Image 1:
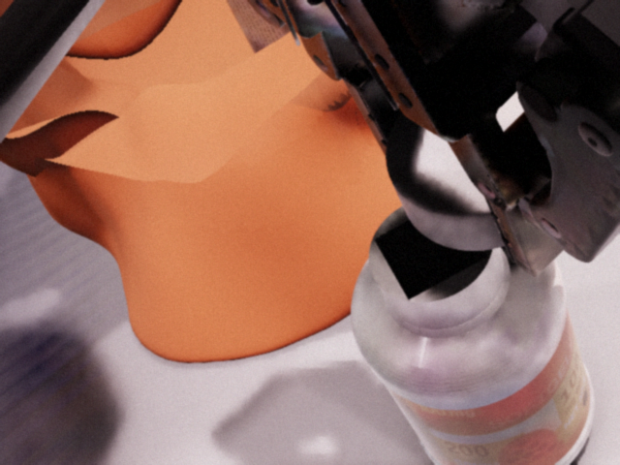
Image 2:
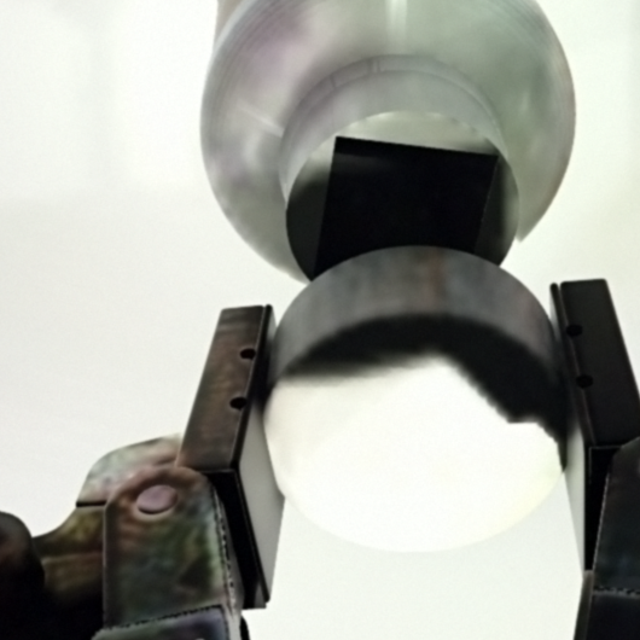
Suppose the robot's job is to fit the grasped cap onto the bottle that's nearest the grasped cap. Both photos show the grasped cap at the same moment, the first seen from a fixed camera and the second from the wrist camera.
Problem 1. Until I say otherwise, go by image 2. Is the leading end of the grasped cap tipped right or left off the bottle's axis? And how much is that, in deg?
4.0° right
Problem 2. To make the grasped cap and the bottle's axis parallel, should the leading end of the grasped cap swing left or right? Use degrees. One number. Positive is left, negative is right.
4.0
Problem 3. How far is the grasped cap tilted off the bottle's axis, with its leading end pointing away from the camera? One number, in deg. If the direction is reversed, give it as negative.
1.4
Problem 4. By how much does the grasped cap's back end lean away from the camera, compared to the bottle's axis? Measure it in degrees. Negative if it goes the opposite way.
-1.4
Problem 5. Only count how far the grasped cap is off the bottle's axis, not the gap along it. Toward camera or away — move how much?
18.6 mm toward the camera.
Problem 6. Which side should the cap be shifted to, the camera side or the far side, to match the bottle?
The camera side, 18.6 mm.
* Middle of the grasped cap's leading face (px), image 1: [481, 178]
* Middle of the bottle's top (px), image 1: [429, 246]
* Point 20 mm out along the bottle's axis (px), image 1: [407, 198]
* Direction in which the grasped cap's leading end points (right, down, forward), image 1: [0.32, 0.50, 0.80]
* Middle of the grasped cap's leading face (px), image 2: [413, 371]
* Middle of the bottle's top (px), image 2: [403, 220]
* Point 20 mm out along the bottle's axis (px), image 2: [418, 305]
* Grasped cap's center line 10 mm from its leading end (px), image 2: [415, 417]
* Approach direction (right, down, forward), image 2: [-0.04, -0.61, 0.79]
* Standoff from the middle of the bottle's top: 8.2 mm
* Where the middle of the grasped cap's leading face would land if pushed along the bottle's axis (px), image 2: [407, 336]
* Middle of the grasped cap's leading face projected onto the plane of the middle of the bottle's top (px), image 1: [488, 198]
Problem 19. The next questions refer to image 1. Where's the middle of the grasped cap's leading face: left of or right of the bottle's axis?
Right
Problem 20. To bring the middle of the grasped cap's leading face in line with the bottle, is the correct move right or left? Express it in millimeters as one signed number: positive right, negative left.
-17.3
